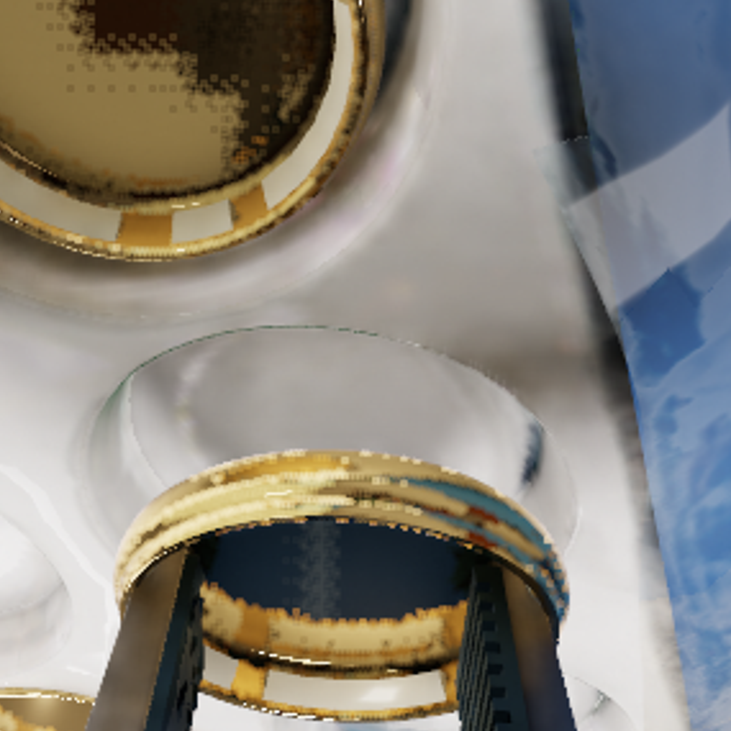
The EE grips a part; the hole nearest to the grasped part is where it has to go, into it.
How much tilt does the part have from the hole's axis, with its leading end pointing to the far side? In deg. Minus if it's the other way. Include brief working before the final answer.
If it were straight, the part would be seen about 55° from end-on
It's seen about 60° from end-on
Its rear end leans 60 - 55 = 5° to the far side, so its leading end points to the near side
So: -5

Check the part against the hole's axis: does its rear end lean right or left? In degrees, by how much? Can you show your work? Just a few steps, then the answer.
Leading end at [339, 571]
10 mm back along its center line: [337, 631]
If it were straight, that would be at [335, 628]
The difference has a component of 1.9 px right
At about 6.82 px/mm, that's 1.9 / 6.82 = 0.3 mm
Its rear end leans asin(0.3 / 10) = 2° that way, so its leading end points left
So: 2° right

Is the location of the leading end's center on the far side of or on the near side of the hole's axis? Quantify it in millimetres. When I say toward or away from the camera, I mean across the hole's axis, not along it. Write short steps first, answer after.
Leading end at [339, 571], hole at [322, 514]
Gap along the axis ≈ 18.3 mm
Pushed straight in, it lands at [346, 480]
Its miss has a component of 36.5 px to the near side
Scale that way ≈ 3.72 px/mm
Offset = 36.5 / 3.72 = 9.8 mm
So: 9.8 mm to the near side

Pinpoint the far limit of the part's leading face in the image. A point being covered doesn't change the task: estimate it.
[330, 665]

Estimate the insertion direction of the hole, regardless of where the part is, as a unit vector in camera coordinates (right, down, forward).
[0.09, -0.73, 0.68]

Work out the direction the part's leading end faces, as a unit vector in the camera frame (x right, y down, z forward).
[0.06, -0.78, 0.62]

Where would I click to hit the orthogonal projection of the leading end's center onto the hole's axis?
[314, 604]

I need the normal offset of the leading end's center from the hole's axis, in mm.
10.4
